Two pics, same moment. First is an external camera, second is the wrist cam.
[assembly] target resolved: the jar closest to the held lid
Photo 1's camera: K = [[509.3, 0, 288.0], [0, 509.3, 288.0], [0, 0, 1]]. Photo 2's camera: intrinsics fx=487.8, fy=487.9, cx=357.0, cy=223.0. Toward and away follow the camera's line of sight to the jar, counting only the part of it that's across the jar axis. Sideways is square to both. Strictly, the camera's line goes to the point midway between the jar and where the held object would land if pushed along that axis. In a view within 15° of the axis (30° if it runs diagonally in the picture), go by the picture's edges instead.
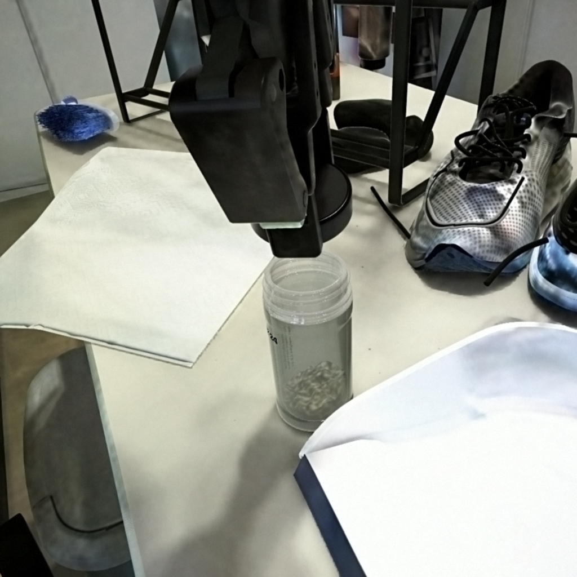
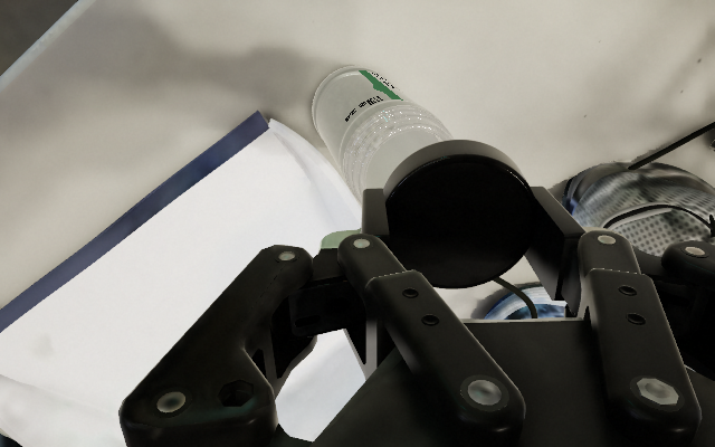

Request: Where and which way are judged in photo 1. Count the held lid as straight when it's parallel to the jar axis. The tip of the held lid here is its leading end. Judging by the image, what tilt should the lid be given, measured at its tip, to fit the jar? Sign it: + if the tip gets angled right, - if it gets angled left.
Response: -2°
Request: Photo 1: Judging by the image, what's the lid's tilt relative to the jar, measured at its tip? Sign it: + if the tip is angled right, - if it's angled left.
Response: 2°
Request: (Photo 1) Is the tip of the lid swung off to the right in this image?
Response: Yes.
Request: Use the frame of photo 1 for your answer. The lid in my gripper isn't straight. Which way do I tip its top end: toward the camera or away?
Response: Away from the camera.
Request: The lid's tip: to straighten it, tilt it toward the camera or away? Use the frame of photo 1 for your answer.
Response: Toward, by 15°.
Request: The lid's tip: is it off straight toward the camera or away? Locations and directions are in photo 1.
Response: Away, by 15°.
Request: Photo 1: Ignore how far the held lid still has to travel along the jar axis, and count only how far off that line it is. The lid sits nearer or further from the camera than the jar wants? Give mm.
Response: Further, 4 mm.
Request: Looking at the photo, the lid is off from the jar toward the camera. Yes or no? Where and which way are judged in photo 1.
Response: No
